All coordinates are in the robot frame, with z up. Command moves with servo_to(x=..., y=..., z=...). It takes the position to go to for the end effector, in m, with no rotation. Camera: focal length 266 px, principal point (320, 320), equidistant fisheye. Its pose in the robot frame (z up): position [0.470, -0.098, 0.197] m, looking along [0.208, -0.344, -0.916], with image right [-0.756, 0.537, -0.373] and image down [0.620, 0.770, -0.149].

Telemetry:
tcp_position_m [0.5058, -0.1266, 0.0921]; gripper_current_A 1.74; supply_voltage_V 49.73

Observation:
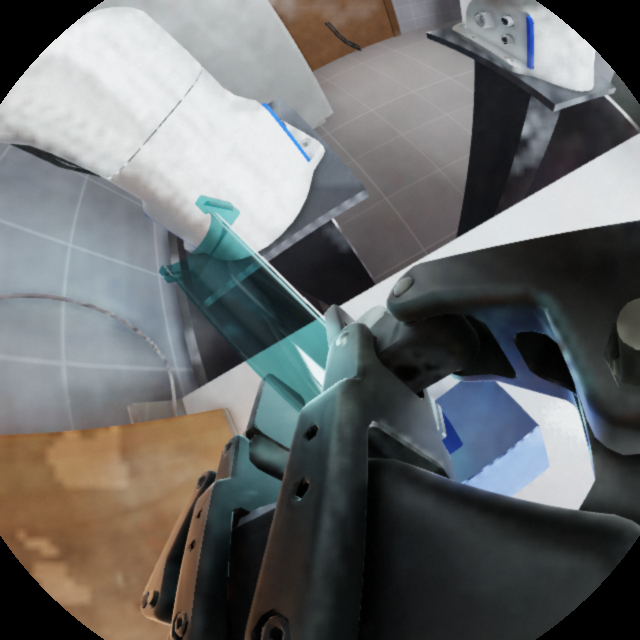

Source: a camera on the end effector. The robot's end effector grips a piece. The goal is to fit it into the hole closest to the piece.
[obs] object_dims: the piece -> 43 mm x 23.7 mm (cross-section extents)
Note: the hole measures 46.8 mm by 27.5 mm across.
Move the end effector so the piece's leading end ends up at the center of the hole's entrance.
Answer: servo_to(x=0.5070, y=-0.1204, z=0.0855)
